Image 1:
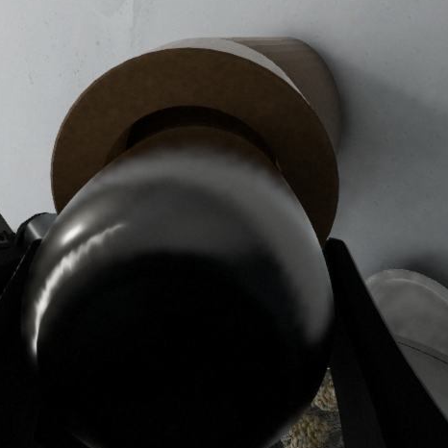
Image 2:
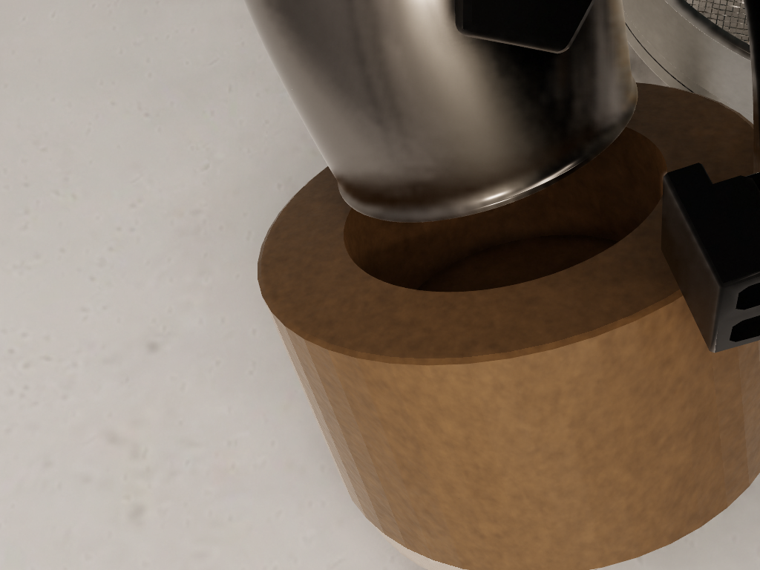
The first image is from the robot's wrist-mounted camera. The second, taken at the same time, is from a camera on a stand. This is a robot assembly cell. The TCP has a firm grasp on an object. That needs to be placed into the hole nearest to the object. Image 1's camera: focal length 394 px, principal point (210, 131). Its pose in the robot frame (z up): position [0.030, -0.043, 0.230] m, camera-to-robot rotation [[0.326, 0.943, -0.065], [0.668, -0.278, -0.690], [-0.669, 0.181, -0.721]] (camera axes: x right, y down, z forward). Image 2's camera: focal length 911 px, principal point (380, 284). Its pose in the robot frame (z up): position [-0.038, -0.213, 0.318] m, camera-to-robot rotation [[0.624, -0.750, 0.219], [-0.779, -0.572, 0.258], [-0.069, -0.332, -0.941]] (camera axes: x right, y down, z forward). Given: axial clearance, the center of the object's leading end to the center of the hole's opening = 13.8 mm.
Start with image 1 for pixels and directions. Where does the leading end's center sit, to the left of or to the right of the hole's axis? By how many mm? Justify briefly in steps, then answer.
Leading end at (197, 213), hole at (191, 195)
Gap along the axis ≈ 13.8 mm
Pushed straight in, it lands at (200, 197)
Its miss has a component of 9.2 px to the right
Scale that way ≈ 2.44 px/mm
Offset = 9.2 / 2.44 = 3.8 mm
=> right, 3.8 mm

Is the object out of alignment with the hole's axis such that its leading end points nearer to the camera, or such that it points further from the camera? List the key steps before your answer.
Leading end at (197, 213)
50 mm back along its center line: (182, 295)
If it were straight, that would be at (177, 309)
The difference has a component of 13.5 px nearer to the camera
At about 3.25 px/mm, that's 13.5 / 3.25 = 4.2 mm
Its back end leans asin(4.2 / 50) = 5° that way, so its leading end points further from the camera
=> further
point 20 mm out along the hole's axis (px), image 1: (185, 219)
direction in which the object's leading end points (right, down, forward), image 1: [0.04, -0.21, 0.98]
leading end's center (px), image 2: (482, 134)
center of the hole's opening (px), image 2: (498, 193)
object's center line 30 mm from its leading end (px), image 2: (440, 11)
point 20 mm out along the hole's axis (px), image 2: (479, 116)
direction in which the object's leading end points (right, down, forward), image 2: [0.35, 0.78, 0.52]
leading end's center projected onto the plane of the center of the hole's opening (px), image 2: (494, 186)
